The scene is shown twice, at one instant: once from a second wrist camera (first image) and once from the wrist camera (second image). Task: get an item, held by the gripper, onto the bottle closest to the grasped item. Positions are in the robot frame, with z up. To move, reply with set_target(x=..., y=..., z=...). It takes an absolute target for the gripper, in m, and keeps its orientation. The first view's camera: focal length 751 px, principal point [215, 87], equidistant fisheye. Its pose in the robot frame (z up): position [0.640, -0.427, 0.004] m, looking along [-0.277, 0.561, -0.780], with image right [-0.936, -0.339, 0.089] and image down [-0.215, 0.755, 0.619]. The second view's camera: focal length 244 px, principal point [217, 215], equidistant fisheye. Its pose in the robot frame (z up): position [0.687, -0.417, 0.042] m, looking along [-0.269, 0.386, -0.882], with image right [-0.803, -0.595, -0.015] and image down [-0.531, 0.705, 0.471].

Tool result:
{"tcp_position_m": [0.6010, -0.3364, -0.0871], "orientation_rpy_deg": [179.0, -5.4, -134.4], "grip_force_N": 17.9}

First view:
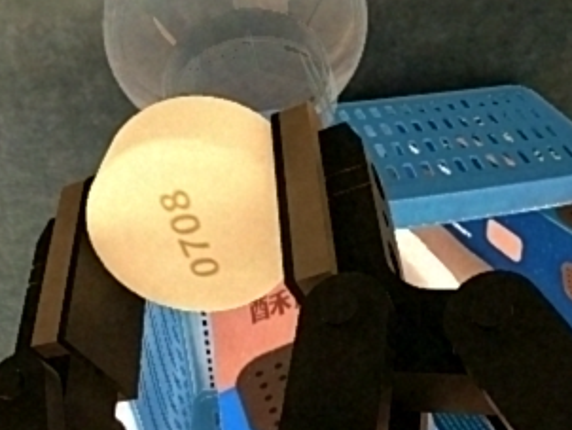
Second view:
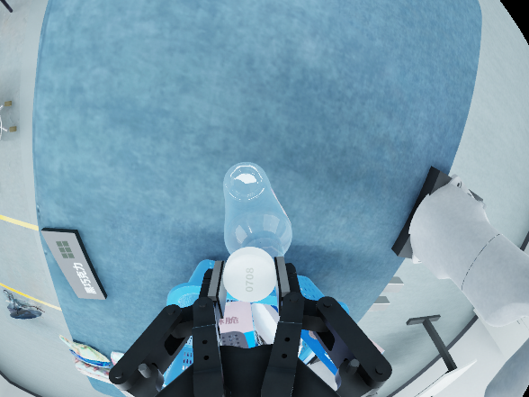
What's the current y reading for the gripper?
-0.3364 m

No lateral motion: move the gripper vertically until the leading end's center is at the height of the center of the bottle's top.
set_target(x=0.6010, y=-0.3364, z=-0.0945)

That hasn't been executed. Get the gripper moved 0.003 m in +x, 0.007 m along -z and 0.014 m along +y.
set_target(x=0.6040, y=-0.3224, z=-0.0941)
